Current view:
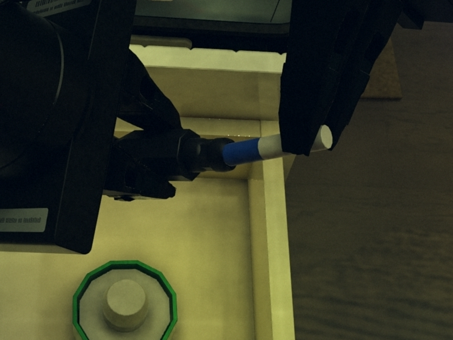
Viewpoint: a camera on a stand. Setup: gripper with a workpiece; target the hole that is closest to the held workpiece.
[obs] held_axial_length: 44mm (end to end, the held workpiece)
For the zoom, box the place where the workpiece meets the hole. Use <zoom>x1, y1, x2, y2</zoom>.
<zoom>200, 110, 330, 240</zoom>
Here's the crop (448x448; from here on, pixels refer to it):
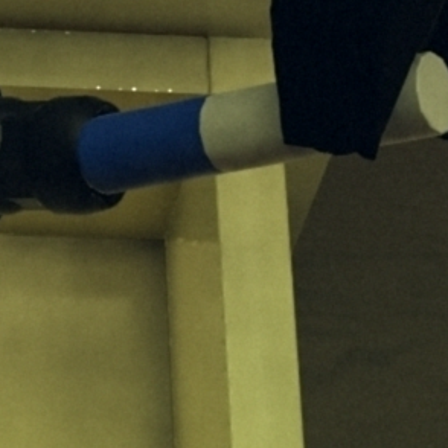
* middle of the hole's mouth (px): (107, 155)
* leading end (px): (94, 156)
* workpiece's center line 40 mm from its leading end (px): (404, 99)
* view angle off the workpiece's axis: 57°
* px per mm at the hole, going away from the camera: 4.2
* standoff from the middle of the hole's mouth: 2.4 mm
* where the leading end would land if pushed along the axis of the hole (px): (76, 156)
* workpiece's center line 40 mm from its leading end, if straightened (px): (419, 155)
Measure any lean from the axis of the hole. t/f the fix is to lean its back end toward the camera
false
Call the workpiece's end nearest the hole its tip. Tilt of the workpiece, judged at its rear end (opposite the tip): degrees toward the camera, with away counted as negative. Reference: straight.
4°
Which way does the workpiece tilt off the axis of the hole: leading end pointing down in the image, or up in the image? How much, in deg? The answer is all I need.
down, 9°
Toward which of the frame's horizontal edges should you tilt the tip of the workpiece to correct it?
Toward the top edge
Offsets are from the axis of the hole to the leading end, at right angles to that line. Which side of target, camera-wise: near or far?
Near.
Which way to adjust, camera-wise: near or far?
Far.
